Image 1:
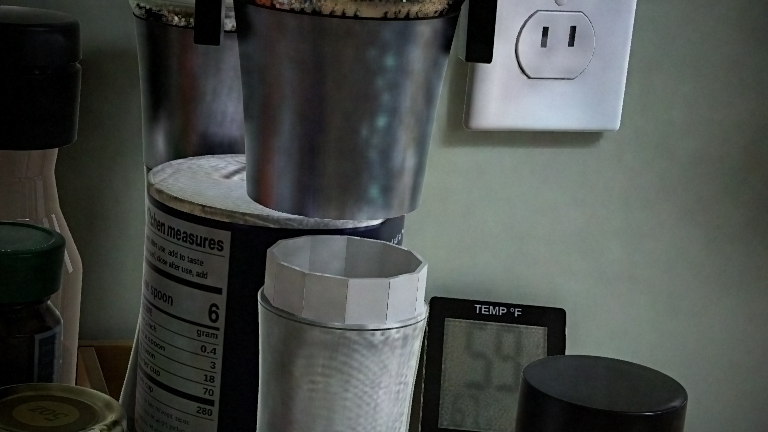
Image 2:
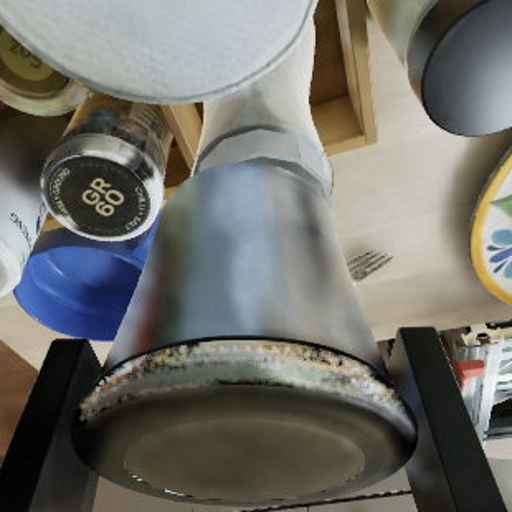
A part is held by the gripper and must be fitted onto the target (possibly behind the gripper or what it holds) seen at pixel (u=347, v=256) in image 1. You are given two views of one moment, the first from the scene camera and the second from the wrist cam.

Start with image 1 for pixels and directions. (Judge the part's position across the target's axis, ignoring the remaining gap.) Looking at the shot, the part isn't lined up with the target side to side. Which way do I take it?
Right

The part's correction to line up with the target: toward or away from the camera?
Toward

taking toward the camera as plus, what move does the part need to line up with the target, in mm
+5.5 mm

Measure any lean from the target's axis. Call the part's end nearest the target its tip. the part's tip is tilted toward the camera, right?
no

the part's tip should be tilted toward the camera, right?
yes

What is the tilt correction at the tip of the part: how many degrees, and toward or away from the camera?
2° toward the camera
